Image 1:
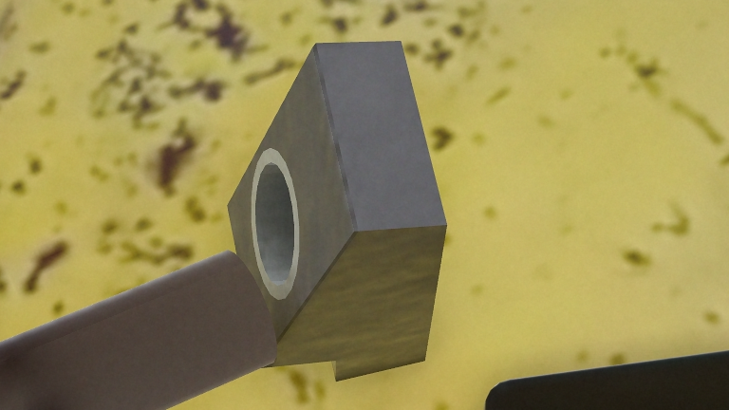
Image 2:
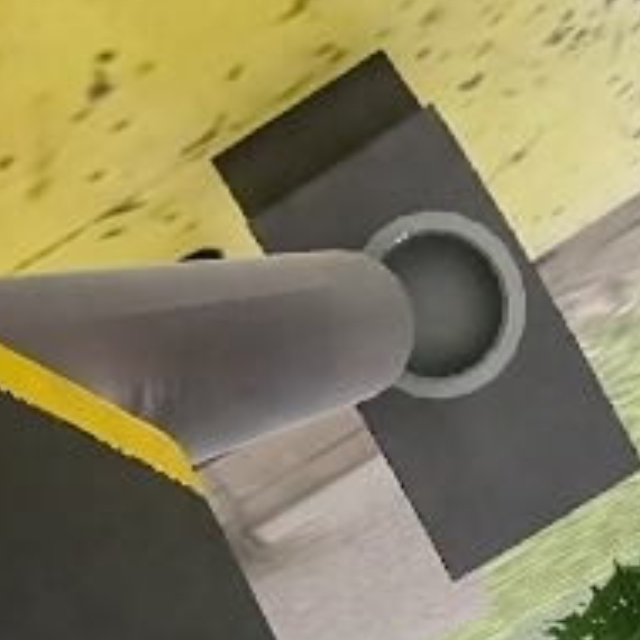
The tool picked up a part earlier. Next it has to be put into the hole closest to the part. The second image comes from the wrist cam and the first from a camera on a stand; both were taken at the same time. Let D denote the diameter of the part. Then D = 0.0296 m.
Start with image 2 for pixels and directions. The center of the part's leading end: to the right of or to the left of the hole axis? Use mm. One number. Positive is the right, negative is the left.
-19.2

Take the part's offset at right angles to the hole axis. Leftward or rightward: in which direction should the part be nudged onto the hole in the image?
Rightward

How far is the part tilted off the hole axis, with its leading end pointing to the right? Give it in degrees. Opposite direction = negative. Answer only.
17

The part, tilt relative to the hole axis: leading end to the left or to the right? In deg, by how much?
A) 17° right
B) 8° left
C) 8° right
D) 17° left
A

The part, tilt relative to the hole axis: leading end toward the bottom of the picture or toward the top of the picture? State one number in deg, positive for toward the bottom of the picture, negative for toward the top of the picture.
-4

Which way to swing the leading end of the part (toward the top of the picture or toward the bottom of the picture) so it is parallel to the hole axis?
Down

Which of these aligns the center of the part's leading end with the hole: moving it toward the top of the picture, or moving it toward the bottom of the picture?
Up

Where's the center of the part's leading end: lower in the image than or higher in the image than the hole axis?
Lower

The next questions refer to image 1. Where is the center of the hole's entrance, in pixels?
(274, 224)

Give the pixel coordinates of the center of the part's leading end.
(248, 306)

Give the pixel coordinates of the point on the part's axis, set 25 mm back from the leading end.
(155, 345)

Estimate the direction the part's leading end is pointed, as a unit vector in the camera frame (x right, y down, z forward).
[0.86, -0.35, 0.37]

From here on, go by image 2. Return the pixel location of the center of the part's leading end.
(343, 326)

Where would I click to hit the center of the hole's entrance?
(436, 304)

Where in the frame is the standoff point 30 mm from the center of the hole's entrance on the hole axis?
(444, 303)

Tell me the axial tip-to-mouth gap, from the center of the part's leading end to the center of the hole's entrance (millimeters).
8.7

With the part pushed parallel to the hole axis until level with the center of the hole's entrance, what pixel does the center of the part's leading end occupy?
(344, 326)

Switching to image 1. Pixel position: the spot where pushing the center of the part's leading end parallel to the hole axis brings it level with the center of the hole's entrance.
(281, 303)

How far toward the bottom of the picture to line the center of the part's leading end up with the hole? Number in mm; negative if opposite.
-19.8
